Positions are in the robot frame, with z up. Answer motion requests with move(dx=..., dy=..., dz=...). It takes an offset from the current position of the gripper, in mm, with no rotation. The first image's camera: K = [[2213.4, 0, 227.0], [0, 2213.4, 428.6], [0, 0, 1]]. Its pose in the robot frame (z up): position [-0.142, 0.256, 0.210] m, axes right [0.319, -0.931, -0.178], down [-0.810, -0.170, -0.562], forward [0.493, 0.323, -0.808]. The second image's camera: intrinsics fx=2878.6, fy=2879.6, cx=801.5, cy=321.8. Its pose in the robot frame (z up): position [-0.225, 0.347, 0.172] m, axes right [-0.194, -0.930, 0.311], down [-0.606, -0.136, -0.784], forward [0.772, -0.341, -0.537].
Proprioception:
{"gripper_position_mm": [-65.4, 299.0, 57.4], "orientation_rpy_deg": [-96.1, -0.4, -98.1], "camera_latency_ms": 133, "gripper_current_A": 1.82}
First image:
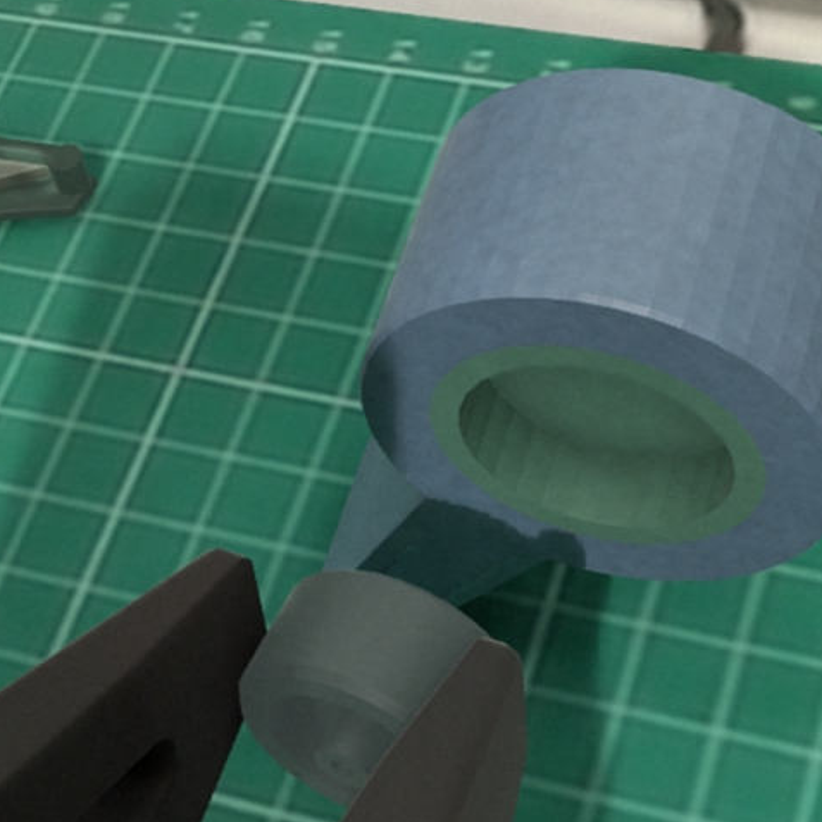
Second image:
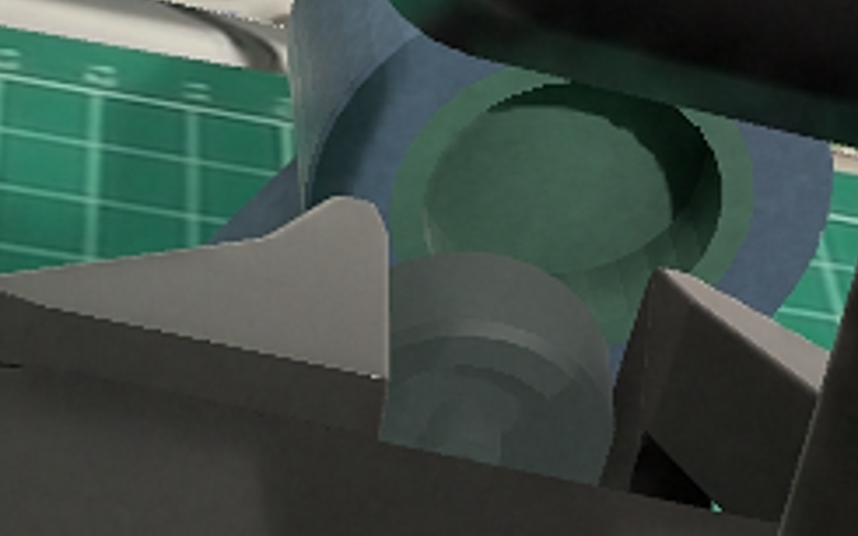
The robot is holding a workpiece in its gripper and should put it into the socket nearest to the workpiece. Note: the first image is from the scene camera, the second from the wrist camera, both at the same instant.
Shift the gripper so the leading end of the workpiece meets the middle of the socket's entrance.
move(dx=21.1, dy=-10.7, dz=1.7)
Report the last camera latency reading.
133 ms
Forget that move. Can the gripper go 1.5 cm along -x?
move(dx=-15.0, dy=0.0, dz=0.0)
